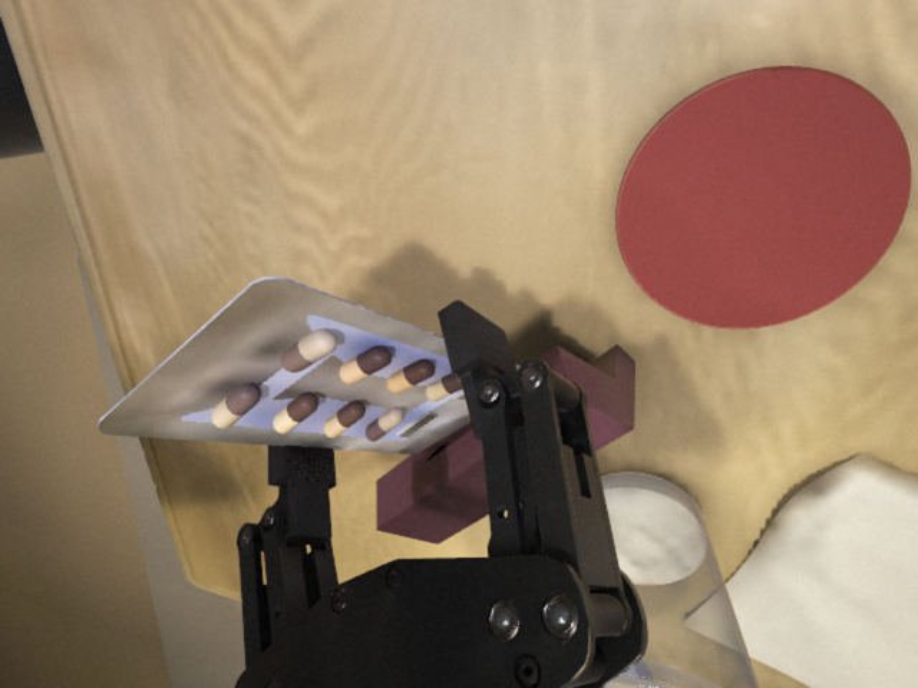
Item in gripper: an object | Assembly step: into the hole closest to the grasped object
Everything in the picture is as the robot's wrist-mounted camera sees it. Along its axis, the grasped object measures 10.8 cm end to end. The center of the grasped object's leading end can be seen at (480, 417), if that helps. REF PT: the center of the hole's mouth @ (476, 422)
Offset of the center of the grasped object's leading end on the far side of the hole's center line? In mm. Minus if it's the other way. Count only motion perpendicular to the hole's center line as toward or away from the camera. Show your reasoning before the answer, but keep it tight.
Leading end at (480, 417), hole at (476, 422)
Gap along the axis ≈ 8.1 mm
Pushed straight in, it lands at (496, 424)
Its miss has a component of 19.4 px towards the camera
Scale that way ≈ 1.73 px/mm
Offset = 19.4 / 1.73 = 11.2 mm
=> -11.2
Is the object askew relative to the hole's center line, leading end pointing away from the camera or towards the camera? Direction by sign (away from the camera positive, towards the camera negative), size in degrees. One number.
20
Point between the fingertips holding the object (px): (379, 390)
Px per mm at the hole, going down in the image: 2.7
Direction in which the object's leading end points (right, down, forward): [0.56, 0.21, 0.80]
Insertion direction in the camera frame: [0.75, 0.38, 0.54]
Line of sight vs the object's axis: 32°
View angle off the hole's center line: 52°
